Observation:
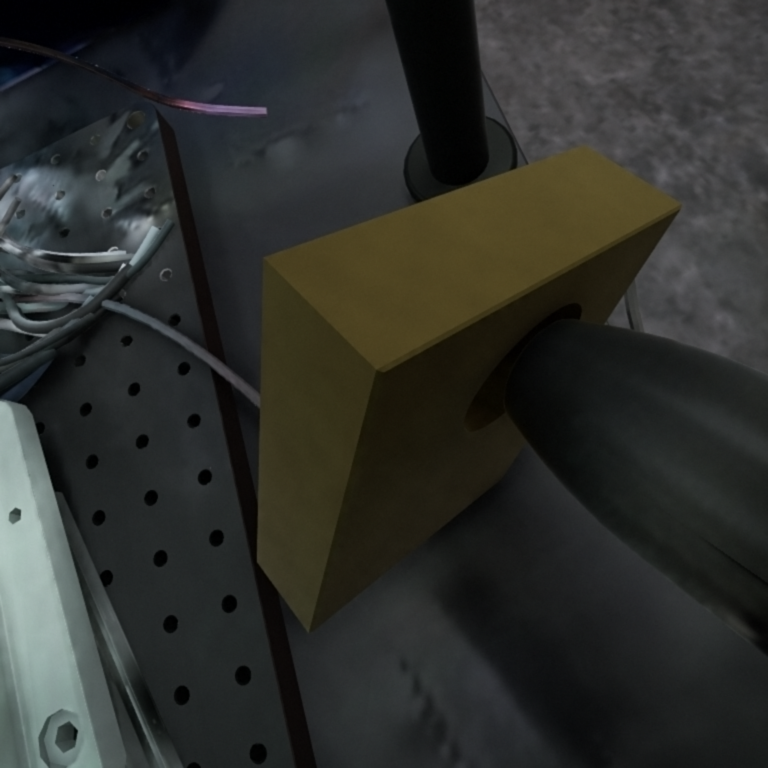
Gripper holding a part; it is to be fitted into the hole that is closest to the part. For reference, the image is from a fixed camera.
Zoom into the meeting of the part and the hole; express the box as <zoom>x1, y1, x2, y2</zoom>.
<zoom>338, 210, 768, 640</zoom>
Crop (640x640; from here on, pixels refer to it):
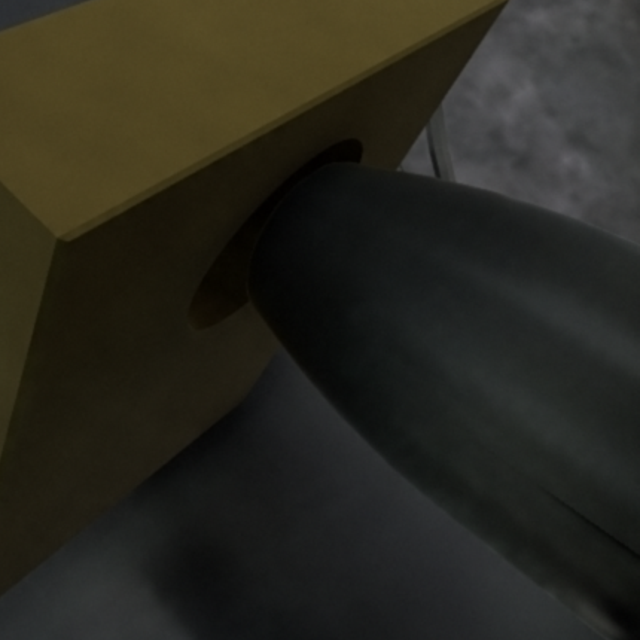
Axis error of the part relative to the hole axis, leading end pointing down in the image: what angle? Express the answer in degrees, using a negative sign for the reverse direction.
7
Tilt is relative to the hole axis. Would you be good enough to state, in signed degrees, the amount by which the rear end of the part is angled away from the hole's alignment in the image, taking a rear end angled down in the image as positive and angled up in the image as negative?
-7°
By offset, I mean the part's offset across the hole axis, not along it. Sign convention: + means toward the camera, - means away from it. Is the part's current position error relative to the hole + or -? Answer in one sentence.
The error is +.
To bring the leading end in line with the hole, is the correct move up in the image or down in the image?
down
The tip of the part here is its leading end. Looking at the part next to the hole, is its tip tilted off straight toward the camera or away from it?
Its tip is tilted off away from the camera.
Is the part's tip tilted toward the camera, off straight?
No.
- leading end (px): (299, 234)
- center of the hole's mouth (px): (275, 239)
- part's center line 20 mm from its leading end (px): (416, 307)
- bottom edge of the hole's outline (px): (193, 330)
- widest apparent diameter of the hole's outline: 252 px
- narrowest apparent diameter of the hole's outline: 61 px
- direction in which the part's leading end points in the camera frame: [-0.62, -0.50, 0.61]
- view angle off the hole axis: 76°
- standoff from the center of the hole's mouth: 3 mm
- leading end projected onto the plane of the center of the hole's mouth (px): (283, 221)
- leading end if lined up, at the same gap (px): (290, 252)
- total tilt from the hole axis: 15°
